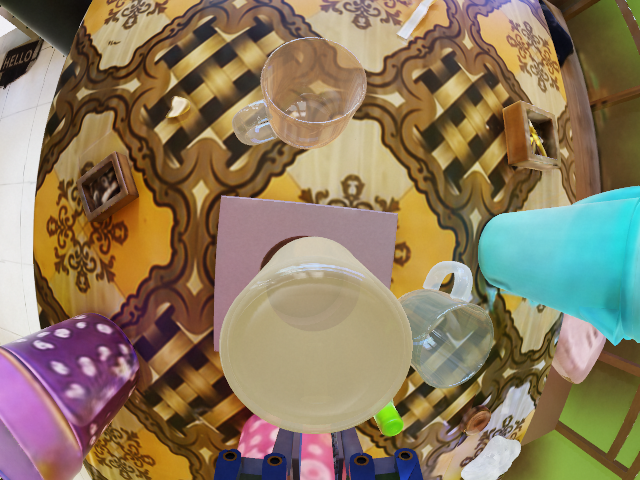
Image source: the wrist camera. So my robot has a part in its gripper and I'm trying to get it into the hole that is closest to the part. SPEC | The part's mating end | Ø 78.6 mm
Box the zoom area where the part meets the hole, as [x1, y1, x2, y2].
[190, 170, 430, 410]
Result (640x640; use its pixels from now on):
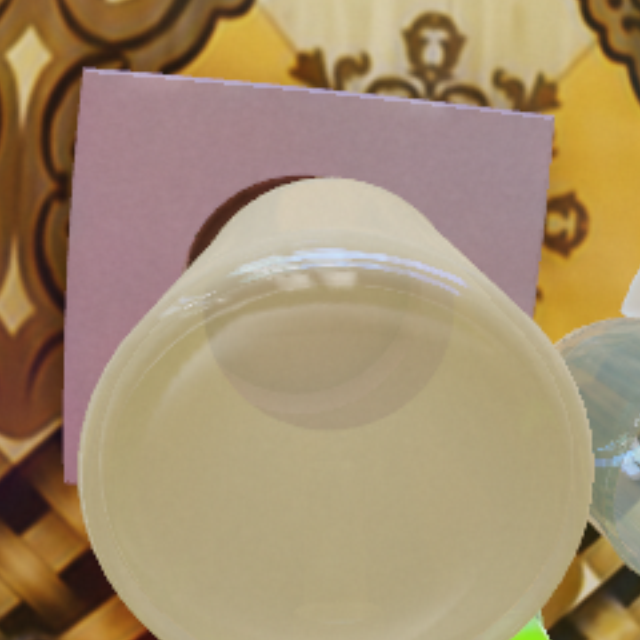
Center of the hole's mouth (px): (301,298)
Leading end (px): (328,312)
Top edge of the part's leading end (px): (328,177)
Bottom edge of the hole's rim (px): (302,413)
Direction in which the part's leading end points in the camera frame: [-0.03, -0.05, 1.00]
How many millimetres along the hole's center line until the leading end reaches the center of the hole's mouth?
Hard to tell when looking along the axis: roughly 12 to 38 mm. A side view would settle it.
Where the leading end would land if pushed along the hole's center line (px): (321,293)
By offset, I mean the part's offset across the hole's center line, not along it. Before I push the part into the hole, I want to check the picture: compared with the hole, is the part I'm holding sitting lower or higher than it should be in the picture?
higher
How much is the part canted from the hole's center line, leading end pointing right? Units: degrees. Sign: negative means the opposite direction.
4.5
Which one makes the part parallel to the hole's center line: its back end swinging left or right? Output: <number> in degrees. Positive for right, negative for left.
4.5
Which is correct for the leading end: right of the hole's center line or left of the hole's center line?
Right
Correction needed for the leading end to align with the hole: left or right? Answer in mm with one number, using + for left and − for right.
6.5
